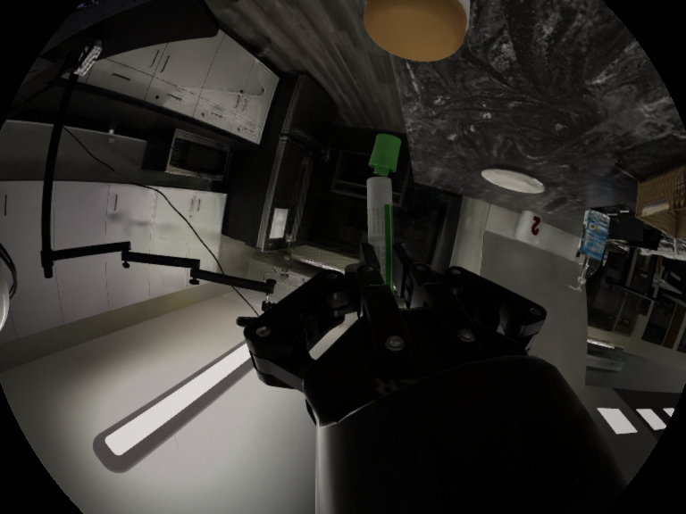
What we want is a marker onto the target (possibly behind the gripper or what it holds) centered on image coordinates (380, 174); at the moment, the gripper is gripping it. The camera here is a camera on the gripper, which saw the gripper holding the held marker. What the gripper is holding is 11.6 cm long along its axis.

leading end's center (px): (379, 179)
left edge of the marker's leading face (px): (366, 179)
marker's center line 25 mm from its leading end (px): (380, 215)
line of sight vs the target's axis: 81°
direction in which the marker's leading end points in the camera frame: [-0.02, -1.00, -0.03]
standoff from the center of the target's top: 2.5 mm
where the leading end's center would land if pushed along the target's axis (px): (379, 176)
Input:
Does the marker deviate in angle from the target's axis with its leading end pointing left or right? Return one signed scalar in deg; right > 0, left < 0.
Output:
-15
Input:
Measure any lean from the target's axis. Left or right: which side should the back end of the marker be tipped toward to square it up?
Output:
Left
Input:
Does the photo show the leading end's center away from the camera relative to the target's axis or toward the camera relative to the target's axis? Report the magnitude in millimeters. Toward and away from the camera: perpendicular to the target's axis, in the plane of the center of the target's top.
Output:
Unclear from this view: somewhere between 2.0 mm away and 19.0 mm away. A closer look or another angle would help.
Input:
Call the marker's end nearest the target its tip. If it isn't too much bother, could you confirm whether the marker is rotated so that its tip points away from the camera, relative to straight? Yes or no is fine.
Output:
Yes
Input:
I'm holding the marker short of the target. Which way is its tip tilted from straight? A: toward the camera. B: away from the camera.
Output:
B
